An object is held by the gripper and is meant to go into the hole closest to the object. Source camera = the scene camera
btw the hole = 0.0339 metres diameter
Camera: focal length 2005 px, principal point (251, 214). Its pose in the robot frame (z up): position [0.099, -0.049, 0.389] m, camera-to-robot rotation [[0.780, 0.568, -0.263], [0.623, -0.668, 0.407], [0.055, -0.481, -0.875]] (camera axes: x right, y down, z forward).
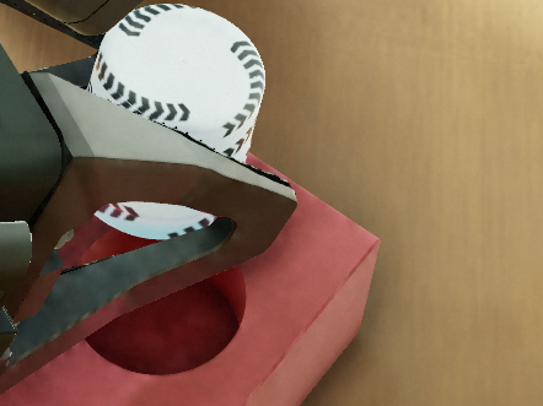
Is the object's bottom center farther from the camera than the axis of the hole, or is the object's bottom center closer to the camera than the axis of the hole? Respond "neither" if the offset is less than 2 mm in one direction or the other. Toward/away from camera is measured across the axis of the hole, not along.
Farther
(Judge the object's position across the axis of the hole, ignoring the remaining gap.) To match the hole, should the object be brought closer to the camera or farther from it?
Closer
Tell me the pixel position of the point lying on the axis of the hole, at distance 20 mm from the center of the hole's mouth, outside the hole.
(160, 246)
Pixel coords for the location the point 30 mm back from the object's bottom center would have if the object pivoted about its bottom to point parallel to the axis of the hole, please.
(152, 94)
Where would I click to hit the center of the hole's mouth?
(158, 294)
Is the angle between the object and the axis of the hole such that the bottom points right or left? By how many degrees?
Left, 9.5°
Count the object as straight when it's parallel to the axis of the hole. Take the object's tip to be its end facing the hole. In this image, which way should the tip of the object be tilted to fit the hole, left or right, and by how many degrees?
Right, 9.5 degrees
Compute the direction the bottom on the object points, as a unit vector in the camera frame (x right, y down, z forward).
[-0.22, 0.60, 0.77]
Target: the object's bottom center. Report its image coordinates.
(150, 176)
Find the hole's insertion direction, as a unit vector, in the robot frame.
[0.00, 0.00, -1.00]
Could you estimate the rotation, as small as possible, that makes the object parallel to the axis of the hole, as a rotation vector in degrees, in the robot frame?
[13, -2, 0]
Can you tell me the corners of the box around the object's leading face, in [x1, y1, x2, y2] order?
[68, 112, 231, 243]
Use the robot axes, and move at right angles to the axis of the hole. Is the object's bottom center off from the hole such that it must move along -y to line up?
Yes
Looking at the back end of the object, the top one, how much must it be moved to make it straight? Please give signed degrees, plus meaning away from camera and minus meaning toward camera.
-9.2°
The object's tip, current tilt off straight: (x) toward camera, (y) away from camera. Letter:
x
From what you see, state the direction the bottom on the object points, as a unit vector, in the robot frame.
[-0.03, -0.23, -0.97]
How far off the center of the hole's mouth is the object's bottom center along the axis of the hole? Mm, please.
7.0 mm
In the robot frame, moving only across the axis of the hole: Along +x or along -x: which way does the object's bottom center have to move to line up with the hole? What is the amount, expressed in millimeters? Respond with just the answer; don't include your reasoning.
+x, 15.6 mm
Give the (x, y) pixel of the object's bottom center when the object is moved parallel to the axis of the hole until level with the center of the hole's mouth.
(150, 193)
